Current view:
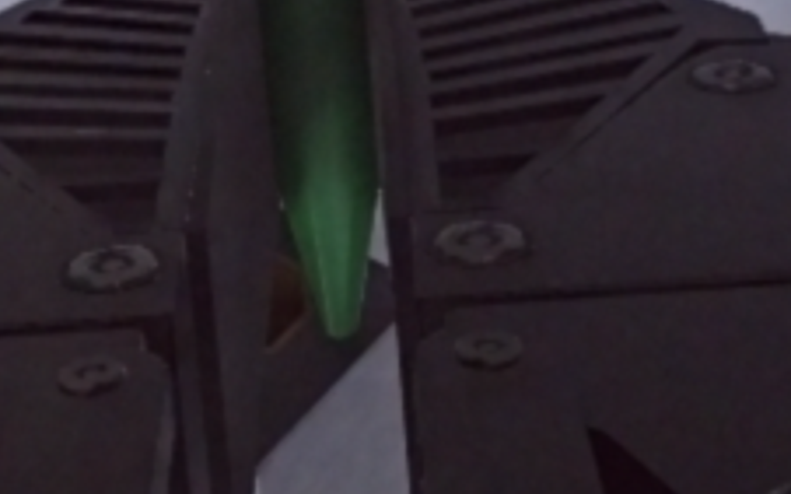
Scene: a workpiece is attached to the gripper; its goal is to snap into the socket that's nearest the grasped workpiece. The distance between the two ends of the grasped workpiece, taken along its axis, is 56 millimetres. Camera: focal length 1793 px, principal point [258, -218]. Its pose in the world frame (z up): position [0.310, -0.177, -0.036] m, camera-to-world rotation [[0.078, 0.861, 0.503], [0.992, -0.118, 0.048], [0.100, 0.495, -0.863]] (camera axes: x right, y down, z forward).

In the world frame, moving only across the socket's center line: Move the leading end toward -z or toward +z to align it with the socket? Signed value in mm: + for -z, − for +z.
+6.3
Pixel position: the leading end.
[341, 331]
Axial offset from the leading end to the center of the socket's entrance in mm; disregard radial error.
0.8 mm
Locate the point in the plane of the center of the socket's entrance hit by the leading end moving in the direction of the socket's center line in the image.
[341, 337]
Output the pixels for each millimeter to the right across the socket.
10.6
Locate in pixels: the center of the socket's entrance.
[237, 299]
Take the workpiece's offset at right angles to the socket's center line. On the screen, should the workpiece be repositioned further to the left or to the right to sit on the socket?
It should be repositioned further to the left.
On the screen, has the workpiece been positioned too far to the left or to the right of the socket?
It has been positioned too far to the right.
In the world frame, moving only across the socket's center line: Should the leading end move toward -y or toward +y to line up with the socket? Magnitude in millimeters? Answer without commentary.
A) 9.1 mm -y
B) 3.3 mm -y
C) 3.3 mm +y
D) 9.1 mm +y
A
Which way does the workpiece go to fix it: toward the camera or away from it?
Away from the camera, 6.0 mm.
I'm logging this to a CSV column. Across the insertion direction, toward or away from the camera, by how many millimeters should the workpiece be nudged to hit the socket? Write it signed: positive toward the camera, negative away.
-6.0
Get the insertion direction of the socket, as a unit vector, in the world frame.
[1.00, 0.00, 0.00]
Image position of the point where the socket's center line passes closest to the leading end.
[236, 293]
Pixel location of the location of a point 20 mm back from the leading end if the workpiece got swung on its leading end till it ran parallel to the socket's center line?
[328, 166]
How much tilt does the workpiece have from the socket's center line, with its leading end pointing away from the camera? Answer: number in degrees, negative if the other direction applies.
-15
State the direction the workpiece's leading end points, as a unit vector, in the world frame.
[0.96, -0.01, 0.26]
